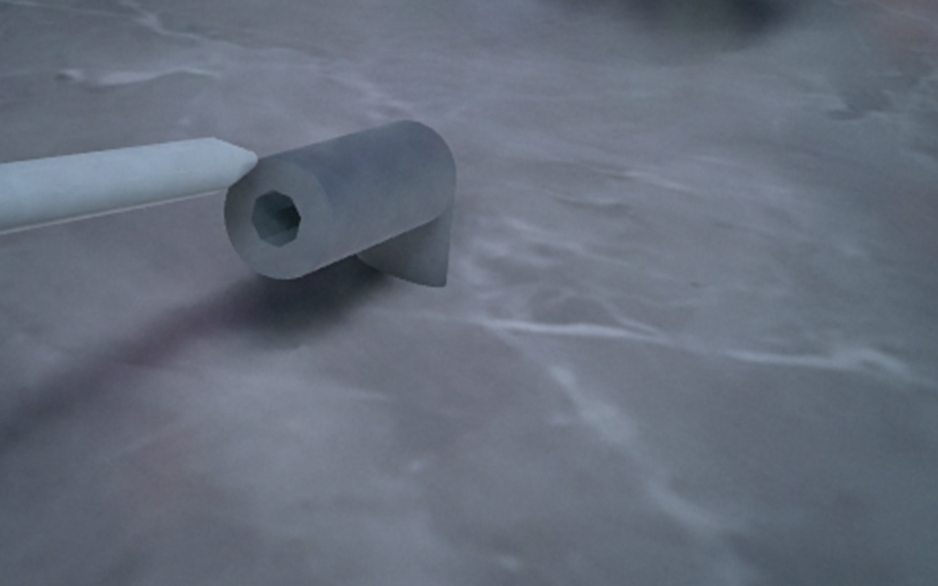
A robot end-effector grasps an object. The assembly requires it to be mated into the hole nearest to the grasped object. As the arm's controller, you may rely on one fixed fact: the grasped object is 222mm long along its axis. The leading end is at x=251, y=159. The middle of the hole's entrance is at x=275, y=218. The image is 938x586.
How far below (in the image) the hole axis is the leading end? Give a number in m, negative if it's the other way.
-0.008

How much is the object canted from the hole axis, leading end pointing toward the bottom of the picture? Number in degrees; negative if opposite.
3.2

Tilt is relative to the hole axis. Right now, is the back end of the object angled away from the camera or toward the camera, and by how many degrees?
Toward the camera, 1.8 degrees

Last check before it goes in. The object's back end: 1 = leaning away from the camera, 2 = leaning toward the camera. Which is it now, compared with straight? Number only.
2
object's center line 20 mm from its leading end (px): x=153, y=174
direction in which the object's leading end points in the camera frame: [0.43, -0.07, 0.90]
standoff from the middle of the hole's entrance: 0.002 m
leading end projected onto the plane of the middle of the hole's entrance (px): x=260, y=156
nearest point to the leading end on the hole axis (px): x=266, y=221
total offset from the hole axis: 0.008 m
